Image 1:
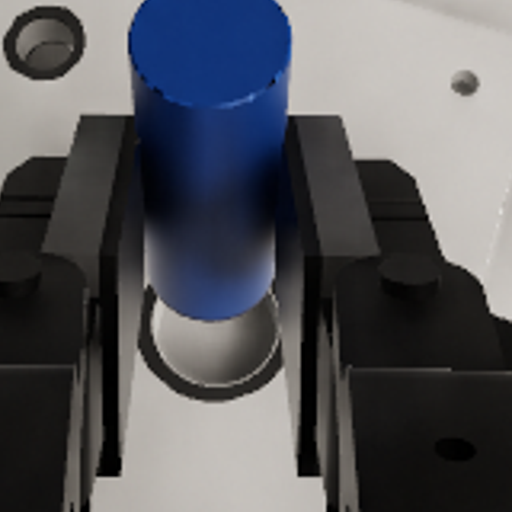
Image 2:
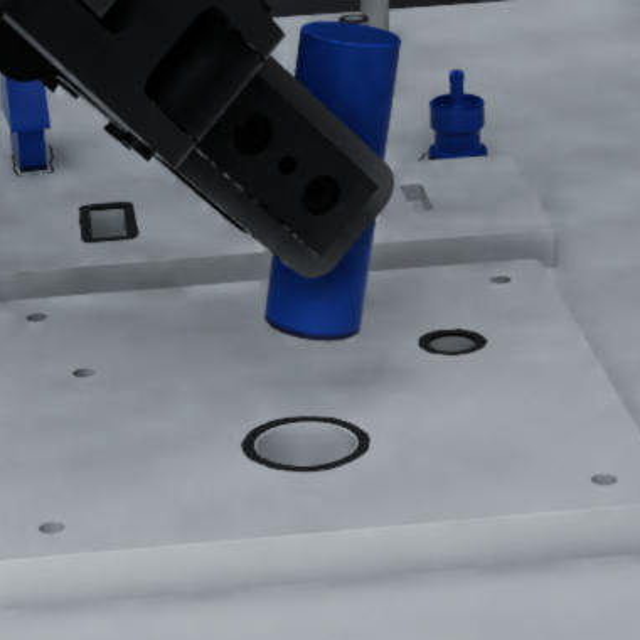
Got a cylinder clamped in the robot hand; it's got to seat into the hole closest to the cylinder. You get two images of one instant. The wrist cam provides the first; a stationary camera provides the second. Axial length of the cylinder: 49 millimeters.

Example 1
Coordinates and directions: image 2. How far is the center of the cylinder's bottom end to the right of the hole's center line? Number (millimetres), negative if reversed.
+1.9

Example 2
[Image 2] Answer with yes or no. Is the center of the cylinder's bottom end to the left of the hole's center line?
no

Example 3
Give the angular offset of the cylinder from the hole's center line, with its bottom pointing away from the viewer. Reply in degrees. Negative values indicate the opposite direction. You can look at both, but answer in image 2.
-3.6

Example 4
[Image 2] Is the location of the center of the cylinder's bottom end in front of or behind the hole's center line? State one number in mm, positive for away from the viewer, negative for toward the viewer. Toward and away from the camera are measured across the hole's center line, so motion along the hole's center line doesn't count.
+1.3

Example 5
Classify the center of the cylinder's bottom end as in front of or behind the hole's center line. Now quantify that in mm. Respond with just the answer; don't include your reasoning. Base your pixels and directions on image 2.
behind, 1.3 mm
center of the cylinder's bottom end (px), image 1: (211,263)
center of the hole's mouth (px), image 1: (216,322)
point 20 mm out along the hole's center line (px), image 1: (214,283)
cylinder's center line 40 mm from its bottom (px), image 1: (210,88)
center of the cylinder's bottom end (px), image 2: (312,325)
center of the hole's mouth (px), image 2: (306,443)
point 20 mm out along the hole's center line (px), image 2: (301,333)
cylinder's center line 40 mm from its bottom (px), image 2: (343,88)
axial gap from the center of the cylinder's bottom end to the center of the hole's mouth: 20.8 mm
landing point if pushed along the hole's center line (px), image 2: (316,439)
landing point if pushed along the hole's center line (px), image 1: (213,306)

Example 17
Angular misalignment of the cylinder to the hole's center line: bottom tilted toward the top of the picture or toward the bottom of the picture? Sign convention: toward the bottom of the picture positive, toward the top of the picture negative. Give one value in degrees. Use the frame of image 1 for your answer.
+10.0

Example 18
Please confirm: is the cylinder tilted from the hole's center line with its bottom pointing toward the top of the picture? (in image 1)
no

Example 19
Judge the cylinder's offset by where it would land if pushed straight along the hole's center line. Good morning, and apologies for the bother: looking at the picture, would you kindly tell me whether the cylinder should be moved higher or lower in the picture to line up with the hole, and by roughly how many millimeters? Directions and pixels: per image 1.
Lower, by 2.2 mm

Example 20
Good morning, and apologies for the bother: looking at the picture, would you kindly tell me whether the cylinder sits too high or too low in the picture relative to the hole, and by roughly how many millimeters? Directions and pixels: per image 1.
Too high, by 2.2 mm
